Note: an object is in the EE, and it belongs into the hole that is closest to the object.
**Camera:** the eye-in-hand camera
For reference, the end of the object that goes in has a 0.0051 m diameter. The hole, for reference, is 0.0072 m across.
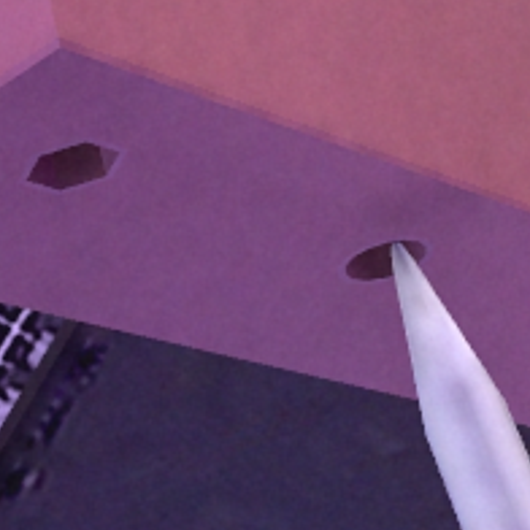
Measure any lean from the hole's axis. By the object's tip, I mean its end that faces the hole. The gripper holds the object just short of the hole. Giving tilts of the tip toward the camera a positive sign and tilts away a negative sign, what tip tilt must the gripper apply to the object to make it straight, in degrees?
+22°
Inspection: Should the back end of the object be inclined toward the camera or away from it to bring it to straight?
The back end should be inclined 22° away from the camera.
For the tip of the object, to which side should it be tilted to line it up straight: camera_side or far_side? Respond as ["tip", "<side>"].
["tip", "camera_side"]
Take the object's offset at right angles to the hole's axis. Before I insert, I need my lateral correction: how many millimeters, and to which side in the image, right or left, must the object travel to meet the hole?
1.1 mm, left
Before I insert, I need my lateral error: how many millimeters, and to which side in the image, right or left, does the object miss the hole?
1.1 mm, right
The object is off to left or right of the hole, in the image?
Right
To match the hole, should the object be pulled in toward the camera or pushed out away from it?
Pushed out
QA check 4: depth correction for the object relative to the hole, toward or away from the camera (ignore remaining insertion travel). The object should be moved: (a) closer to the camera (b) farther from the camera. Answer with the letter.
b
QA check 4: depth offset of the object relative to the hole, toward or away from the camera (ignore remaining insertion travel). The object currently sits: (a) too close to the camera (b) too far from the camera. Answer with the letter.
a
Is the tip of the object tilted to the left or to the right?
The tip is tilted to the left.
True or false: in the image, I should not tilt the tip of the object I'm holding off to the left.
True
